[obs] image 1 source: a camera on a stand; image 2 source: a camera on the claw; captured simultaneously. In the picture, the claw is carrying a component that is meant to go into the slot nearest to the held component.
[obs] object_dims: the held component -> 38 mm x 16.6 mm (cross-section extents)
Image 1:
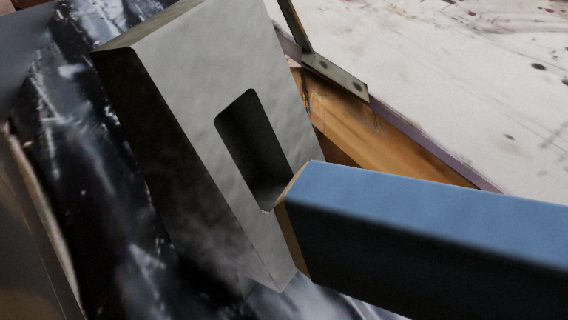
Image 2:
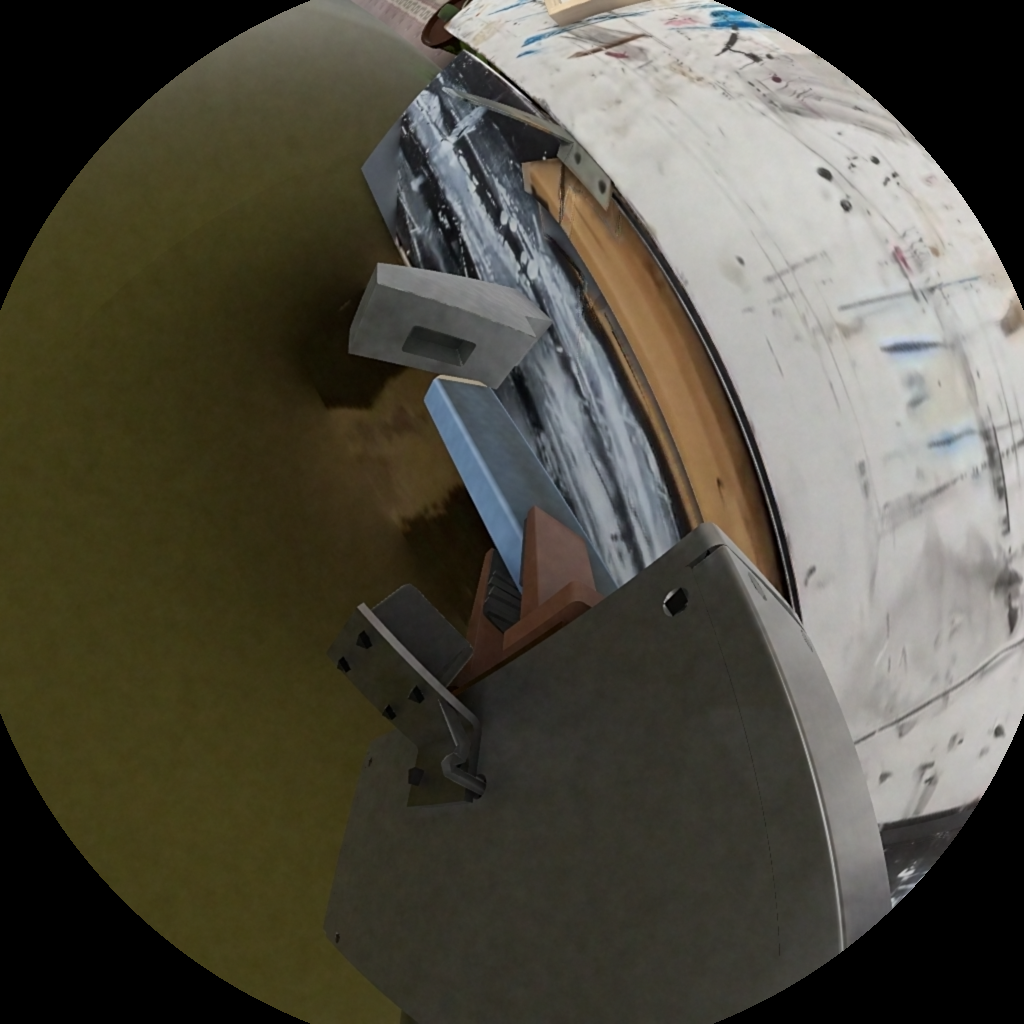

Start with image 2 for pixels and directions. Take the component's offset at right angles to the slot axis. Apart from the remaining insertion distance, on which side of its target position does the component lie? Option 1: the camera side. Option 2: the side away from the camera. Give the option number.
2
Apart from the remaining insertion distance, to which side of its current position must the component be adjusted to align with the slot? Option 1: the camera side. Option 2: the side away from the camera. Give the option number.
1
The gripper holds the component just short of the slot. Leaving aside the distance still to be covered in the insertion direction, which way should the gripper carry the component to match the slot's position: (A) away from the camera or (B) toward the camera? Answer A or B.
B
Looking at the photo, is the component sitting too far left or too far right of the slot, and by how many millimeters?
Too far right, 3.1 mm
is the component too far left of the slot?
no
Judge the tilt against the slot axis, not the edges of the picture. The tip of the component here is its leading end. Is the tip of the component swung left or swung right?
It's swung left.
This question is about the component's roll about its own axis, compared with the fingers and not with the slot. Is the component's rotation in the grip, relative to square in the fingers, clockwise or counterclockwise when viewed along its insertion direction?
Counterclockwise
